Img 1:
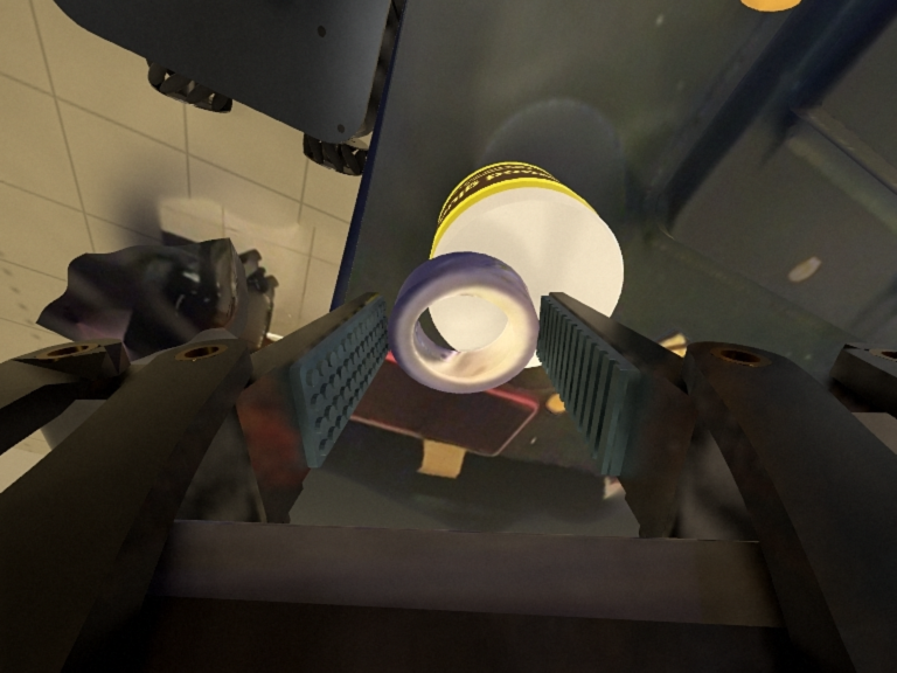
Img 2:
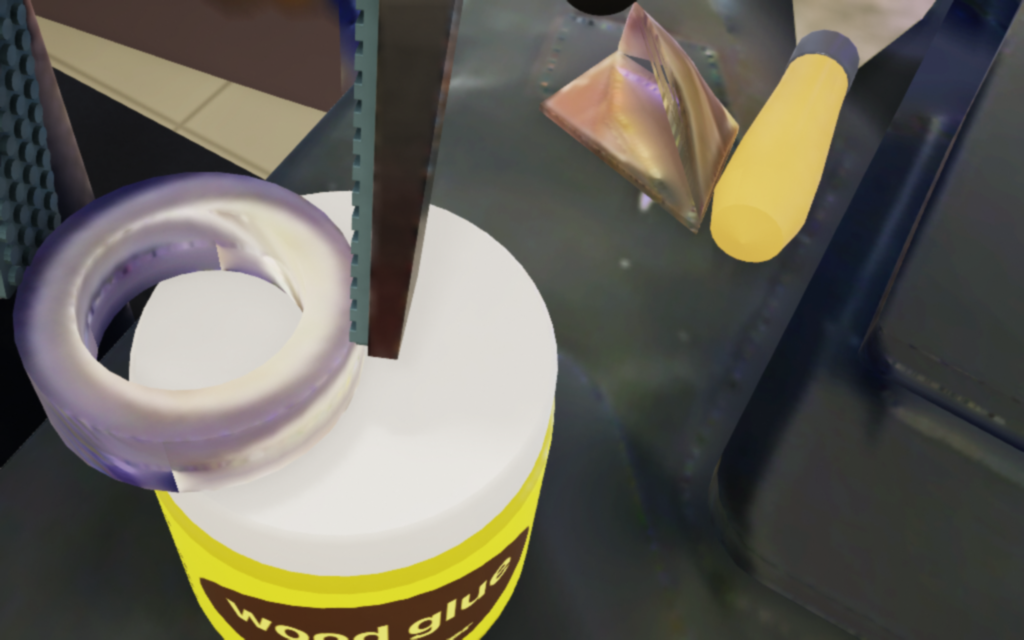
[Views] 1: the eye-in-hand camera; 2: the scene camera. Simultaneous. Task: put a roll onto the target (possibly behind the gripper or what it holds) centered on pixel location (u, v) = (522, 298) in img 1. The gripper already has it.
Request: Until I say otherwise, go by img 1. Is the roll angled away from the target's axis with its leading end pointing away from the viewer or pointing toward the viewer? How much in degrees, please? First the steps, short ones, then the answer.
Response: If it were straight, the roll would be seen about 32° from end-on
It's seen about 32° from end-on
Its rear end leans 32 - 32 = 0°
So: 0°

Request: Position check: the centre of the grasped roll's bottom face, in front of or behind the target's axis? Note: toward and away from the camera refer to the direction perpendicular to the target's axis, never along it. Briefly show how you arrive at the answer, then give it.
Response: Img 1: leading end at (462, 316), target at (522, 298)
Img 2: leading end at (205, 353), target at (347, 345)
Let g be the gap along the axis, d the offset away from img 1's camera, and s the offset to the right in img 1
s ≈ -24.1 mm
In img 1 it looks -0.7 mm out along the axis: 0.51 g + 0.85 d + 0.16 s = -0.7
In img 2 it looks 0.3 mm out along the axis: 0.56 g - 0.83 d - 0.05 s = 0.3
Solving: g = 2.1 mm, d = 2.5 mm
So: behind
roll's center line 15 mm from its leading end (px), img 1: (463, 337)
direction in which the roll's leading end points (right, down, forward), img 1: [0.03, -0.58, 0.82]
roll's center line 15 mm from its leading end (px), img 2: (194, 302)
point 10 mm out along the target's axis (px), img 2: (345, 313)
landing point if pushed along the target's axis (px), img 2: (207, 359)
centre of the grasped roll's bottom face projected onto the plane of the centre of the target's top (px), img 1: (462, 313)
